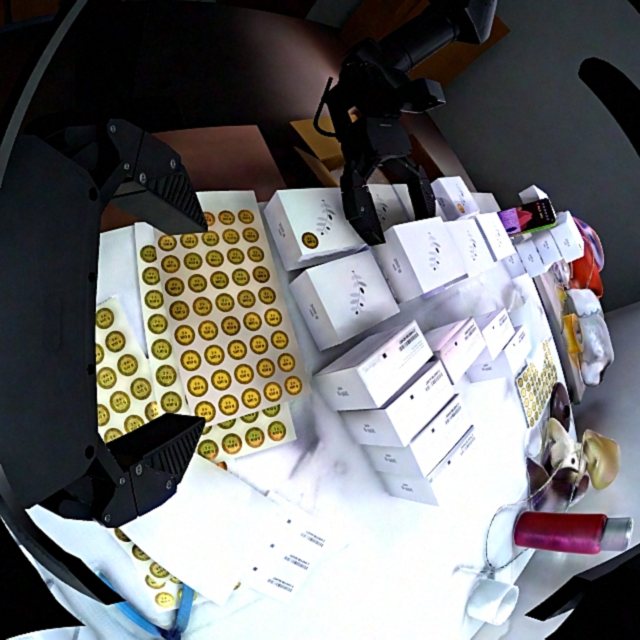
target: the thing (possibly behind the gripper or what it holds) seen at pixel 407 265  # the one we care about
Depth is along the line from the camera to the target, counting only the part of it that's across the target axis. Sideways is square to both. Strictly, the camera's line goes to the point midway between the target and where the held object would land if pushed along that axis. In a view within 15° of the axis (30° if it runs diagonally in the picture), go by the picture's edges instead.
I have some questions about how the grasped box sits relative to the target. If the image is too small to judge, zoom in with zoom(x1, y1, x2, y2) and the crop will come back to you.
zoom(350, 180, 490, 320)
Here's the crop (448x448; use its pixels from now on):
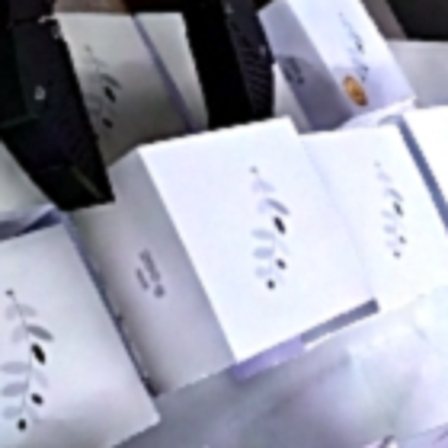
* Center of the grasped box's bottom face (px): (192, 268)
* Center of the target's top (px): (183, 272)
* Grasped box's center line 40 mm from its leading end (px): (256, 232)
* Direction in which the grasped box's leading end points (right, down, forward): [-0.44, 0.23, 0.87]
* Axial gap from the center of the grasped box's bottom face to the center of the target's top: 0.0046 m
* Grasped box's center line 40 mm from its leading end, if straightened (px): (259, 230)
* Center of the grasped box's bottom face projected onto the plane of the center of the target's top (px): (185, 272)
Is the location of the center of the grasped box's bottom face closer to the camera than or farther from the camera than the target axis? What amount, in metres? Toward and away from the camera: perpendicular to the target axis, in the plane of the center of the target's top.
Can't tell exactly from this view: somewhere between 0.0010 m closer and 0.0090 m farther. A closer look or another angle would help.
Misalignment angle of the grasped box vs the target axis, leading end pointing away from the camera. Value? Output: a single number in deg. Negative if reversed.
4
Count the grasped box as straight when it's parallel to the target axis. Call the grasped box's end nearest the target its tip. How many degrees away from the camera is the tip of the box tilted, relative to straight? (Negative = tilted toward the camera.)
4°
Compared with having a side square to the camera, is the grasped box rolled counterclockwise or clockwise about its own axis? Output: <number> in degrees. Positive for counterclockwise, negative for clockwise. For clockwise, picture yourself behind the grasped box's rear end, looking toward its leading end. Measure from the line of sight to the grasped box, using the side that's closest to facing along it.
-6
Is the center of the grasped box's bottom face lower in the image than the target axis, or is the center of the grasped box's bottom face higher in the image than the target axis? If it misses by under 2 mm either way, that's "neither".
neither
